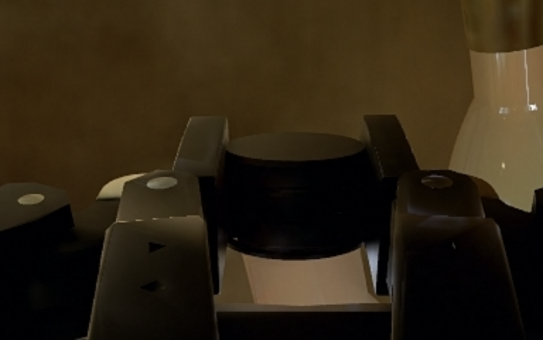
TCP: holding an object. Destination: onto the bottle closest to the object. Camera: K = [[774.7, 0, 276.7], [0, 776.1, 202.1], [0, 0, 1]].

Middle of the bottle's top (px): (298, 239)
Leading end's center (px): (294, 236)
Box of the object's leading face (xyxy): [221, 215, 367, 261]
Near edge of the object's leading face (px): (302, 261)
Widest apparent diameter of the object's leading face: 146 px
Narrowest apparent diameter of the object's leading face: 46 px
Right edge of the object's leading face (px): (367, 234)
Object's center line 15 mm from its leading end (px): (294, 164)
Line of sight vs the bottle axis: 64°
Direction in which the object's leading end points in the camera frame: [0.01, 0.96, 0.27]
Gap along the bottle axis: 4.2 mm
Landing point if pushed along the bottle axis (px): (298, 254)
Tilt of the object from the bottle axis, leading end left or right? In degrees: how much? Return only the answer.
Left, 12°
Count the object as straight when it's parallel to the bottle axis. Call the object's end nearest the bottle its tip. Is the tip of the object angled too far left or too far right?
Too far left
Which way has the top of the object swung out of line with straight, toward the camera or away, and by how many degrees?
Away from the camera, 7°
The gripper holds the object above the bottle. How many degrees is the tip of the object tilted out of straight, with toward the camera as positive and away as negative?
+7°
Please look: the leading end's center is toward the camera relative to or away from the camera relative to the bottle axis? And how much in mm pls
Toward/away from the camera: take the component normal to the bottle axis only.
Toward, 6.7 mm
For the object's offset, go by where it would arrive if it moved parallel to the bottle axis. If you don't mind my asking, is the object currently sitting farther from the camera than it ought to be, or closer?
closer
